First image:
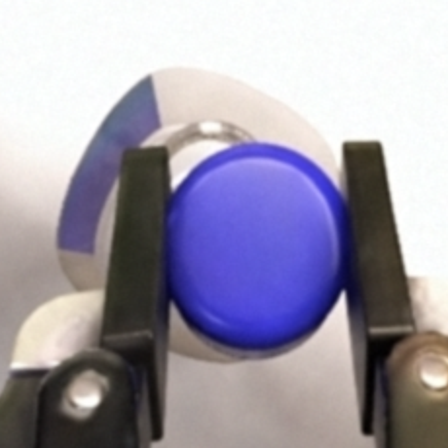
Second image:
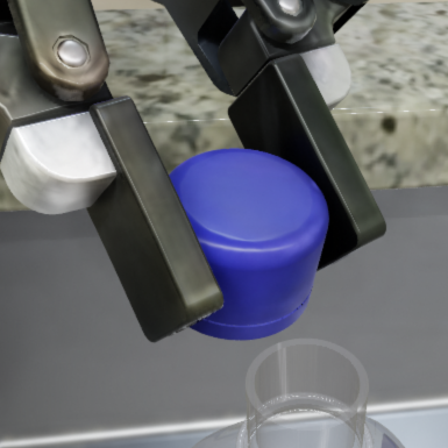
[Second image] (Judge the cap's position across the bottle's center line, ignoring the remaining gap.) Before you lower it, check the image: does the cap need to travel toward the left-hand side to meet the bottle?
No
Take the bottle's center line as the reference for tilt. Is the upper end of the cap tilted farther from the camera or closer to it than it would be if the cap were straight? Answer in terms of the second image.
closer
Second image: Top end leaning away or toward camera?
toward
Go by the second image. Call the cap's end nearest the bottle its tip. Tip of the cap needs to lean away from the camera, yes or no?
No
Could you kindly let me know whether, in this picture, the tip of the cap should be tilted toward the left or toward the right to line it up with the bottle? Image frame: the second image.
The tip should be tilted toward the right.
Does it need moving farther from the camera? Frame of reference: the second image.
No.
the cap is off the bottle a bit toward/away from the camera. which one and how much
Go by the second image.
away, 7 mm
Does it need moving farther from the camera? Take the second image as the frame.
No.
